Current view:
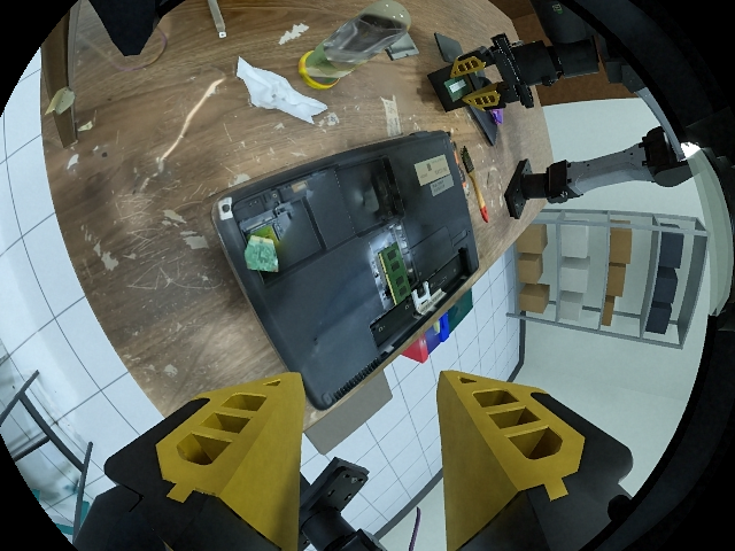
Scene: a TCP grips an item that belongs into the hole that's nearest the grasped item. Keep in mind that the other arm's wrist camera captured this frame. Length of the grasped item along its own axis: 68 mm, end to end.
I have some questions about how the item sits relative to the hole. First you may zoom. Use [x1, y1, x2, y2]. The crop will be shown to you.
[410, 0, 530, 120]
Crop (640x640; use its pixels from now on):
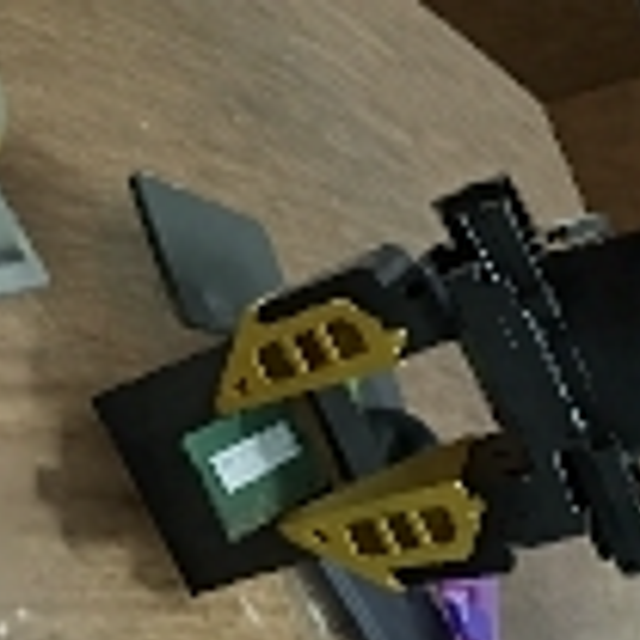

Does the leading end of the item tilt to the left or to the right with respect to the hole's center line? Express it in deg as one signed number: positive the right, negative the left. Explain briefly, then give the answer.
Leading end at [306, 438]
50 mm back along its center line: [235, 474]
If it were straight, that would be at [240, 470]
The difference has a component of 3.8 px to the left
At about 3.65 px/mm, that's 3.8 / 3.65 = 1.0 mm
Its back end leans asin(1.0 / 50) = 1° that way, so its leading end points to the right
Final answer: +1

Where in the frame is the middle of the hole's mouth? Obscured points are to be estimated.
[313, 436]

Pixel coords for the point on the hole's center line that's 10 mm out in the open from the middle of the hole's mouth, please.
[301, 442]

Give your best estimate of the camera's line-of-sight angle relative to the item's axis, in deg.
26

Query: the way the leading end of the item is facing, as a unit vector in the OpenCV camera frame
[0.62, -0.69, 0.37]

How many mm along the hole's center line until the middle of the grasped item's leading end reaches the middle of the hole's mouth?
Unclear from this far: roughly 0 to 34 mm. A closer look would settle it.

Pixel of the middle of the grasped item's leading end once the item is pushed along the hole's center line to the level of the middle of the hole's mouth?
[308, 437]
